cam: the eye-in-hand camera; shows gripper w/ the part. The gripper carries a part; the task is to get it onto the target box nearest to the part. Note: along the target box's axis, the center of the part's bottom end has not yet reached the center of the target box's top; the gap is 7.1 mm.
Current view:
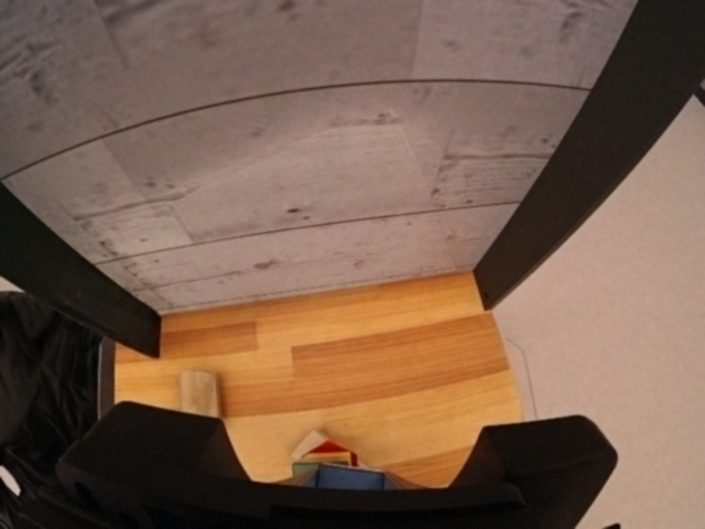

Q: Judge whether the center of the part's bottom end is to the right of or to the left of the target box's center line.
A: Right

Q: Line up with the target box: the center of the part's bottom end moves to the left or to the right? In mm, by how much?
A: Left, 13.0 mm

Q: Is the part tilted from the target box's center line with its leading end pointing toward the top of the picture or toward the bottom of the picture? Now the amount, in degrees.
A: Down, 6°

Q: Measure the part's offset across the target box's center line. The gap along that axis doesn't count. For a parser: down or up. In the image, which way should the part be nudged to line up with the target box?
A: up

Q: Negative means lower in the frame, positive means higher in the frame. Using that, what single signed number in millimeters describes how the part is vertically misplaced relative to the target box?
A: -2.0 mm

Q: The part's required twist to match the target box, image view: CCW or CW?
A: CCW

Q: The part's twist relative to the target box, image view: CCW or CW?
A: CW

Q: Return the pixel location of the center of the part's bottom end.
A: (347, 495)

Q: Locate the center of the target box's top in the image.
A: (321, 488)

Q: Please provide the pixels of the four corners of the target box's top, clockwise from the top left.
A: (291, 463), (348, 461), (352, 513), (294, 514)

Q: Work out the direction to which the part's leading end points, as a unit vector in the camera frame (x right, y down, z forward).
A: [-0.01, 0.52, 0.86]

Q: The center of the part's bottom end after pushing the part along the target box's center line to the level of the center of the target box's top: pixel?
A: (347, 492)

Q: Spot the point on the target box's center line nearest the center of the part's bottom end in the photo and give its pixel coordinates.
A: (320, 491)
